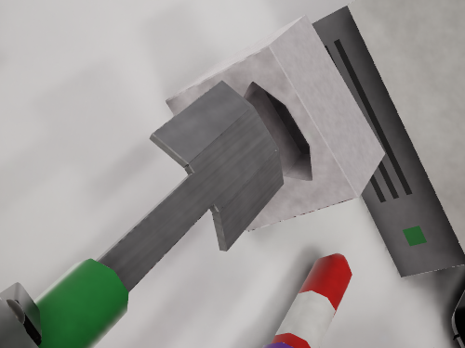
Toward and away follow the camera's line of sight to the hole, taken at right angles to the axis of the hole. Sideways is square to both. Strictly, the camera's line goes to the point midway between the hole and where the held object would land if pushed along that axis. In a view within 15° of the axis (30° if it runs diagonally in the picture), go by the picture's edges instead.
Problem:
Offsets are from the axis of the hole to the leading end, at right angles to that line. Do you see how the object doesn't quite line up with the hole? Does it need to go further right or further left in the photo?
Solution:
It needs to go further right.
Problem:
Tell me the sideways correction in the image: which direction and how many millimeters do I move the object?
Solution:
Right, 6.7 mm
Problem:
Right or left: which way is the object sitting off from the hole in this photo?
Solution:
left
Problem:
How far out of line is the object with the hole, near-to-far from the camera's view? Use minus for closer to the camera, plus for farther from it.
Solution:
-8.4 mm
